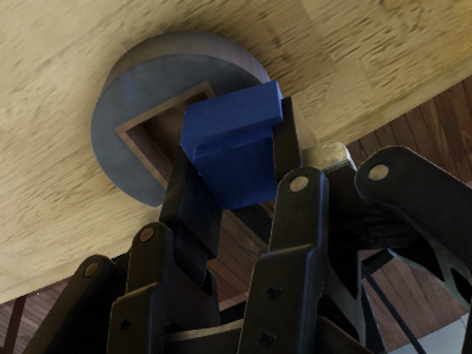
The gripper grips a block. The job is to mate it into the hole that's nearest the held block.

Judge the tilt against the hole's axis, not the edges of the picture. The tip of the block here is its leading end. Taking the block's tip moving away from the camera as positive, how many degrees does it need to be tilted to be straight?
5°

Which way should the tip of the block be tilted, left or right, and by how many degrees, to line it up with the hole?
Left, 5 degrees

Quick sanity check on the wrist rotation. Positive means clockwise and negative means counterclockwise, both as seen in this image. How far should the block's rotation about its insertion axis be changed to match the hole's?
-8°

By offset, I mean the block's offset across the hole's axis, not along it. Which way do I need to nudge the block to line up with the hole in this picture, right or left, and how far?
Left, 21.2 mm

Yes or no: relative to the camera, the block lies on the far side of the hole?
No

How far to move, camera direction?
9.1 mm away from the camera.
